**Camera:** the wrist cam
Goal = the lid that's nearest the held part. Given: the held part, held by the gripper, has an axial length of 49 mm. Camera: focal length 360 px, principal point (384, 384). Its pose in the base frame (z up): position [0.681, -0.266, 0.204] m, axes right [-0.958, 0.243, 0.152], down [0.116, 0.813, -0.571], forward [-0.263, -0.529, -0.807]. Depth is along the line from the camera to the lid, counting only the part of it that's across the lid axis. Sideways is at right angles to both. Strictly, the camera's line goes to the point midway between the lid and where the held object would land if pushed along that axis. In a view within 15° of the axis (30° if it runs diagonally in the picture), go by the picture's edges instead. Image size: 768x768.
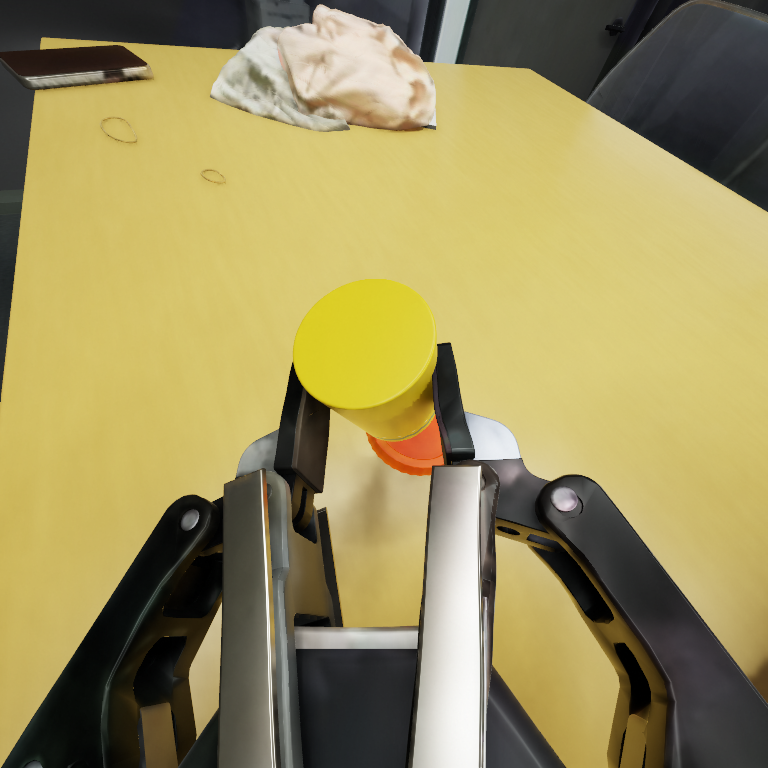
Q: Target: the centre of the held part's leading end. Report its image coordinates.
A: (395, 399)
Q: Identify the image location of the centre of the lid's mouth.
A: (418, 420)
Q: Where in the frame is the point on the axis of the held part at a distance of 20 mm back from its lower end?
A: (384, 379)
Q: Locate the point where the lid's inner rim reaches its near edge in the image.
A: (405, 455)
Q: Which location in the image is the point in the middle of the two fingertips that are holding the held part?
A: (377, 366)
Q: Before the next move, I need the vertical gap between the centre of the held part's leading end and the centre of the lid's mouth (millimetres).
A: 28.1 mm
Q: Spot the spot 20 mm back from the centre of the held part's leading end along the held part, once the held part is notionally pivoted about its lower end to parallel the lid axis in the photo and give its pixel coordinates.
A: (405, 369)
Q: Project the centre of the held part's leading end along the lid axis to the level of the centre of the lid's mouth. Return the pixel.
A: (384, 432)
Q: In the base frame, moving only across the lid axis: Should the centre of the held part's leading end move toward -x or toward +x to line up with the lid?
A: -x
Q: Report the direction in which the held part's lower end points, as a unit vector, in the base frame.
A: [-0.41, -0.10, -0.91]
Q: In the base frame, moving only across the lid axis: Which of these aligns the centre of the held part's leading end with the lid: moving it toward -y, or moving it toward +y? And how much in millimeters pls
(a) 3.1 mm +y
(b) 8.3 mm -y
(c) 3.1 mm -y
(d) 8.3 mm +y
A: c
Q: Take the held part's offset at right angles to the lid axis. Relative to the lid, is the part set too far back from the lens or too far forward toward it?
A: Too far forward toward the lens, 12.7 mm.
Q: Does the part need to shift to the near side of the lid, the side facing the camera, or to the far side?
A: far
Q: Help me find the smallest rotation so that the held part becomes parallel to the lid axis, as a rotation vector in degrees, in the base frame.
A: [6, -24, 0]
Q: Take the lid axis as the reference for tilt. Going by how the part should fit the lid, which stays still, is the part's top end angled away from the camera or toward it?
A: The top end is angled 19.2 degrees toward the camera.
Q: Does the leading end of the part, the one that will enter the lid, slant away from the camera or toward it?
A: away
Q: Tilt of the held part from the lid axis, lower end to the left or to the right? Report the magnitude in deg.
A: right, 15.9°
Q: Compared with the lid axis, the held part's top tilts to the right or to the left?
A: left
